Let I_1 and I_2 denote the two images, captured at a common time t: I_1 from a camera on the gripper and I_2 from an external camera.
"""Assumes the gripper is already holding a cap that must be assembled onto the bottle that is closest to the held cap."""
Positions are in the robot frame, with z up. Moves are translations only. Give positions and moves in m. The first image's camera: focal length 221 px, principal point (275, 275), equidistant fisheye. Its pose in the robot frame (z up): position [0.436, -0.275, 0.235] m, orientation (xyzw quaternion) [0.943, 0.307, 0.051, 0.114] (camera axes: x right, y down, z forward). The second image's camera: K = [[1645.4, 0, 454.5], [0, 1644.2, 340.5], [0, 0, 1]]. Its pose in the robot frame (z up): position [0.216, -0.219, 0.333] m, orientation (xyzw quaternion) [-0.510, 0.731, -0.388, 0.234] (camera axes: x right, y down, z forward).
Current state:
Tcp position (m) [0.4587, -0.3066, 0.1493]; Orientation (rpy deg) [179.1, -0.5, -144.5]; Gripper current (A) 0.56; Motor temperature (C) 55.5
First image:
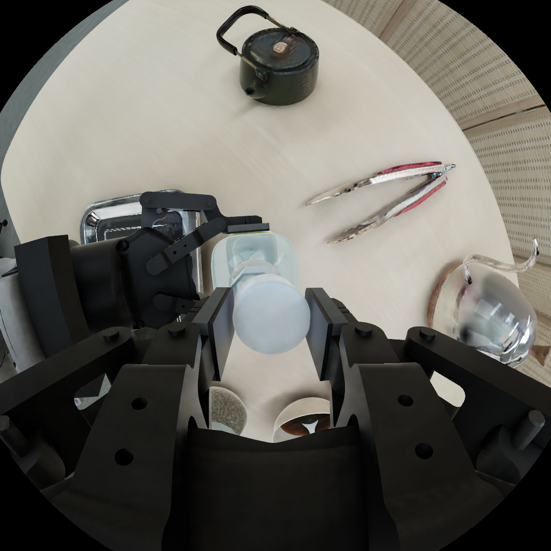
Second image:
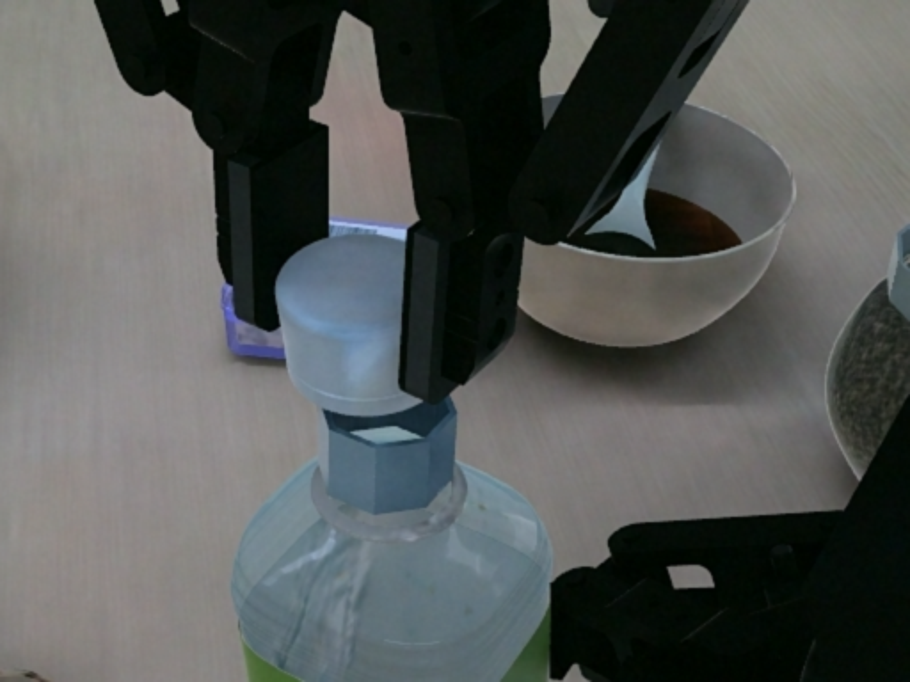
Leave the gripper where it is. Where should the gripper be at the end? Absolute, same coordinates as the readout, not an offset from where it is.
[0.4587, -0.3066, 0.1493]

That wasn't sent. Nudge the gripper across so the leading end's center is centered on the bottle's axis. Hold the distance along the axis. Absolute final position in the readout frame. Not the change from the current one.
[0.4521, -0.3084, 0.1493]
